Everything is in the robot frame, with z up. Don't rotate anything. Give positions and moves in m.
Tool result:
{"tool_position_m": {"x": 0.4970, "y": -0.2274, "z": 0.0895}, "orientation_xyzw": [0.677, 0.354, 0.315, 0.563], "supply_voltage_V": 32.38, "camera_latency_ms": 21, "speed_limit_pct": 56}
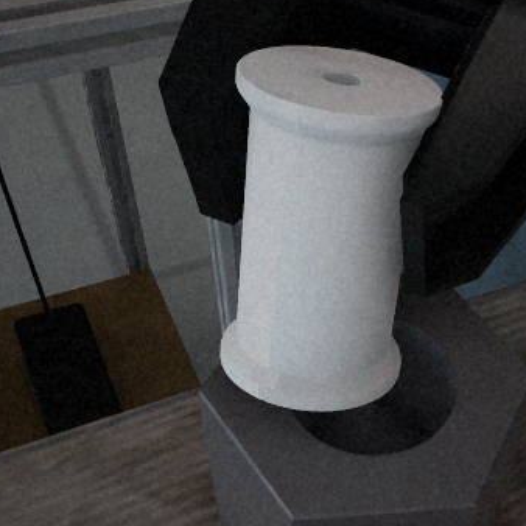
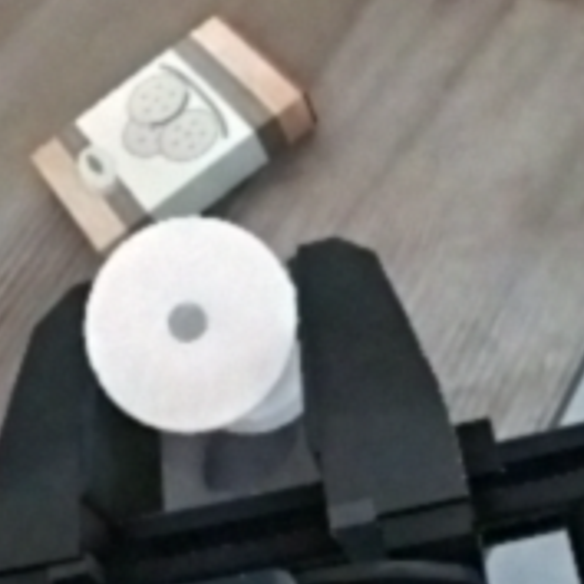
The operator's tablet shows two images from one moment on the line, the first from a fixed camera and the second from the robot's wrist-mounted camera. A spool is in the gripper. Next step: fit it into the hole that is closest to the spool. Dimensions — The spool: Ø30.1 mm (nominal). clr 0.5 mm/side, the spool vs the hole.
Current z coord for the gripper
0.0895
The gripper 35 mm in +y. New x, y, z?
{"x": 0.4970, "y": -0.1924, "z": 0.0895}
